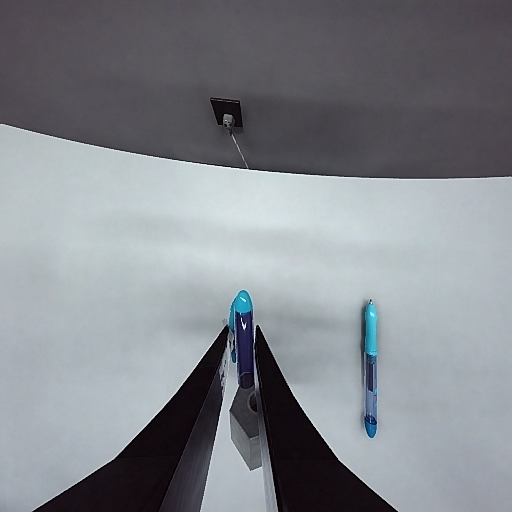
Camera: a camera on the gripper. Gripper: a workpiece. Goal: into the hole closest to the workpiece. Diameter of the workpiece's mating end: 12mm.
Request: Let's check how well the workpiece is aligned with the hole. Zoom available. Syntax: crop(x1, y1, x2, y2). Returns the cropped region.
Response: crop(190, 300, 320, 430)
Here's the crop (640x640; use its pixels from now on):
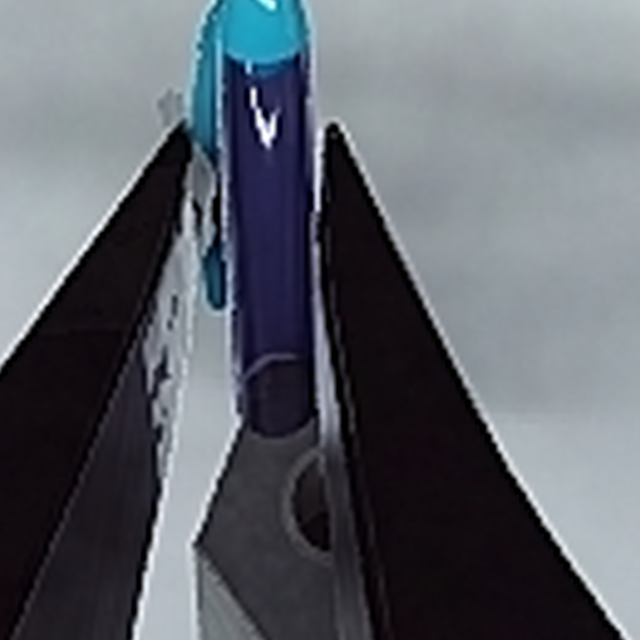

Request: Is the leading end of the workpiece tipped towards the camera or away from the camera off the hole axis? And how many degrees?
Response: 4.2 deg away

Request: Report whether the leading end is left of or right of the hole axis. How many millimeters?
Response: 7.9 mm left

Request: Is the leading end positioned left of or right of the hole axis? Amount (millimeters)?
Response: 7.9 mm left
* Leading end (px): (277,391)
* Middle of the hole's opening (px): (336,499)
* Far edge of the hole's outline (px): (334,452)
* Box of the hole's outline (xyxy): [292, 452, 381, 552]
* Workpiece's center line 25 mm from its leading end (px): (272,247)
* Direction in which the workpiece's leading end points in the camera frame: [0.01, 0.96, 0.28]
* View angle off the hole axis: 34.8 deg
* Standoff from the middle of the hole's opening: 20.0 mm
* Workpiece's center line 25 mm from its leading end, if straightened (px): (272,235)
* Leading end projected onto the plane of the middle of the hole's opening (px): (281,505)
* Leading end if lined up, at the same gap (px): (335,386)
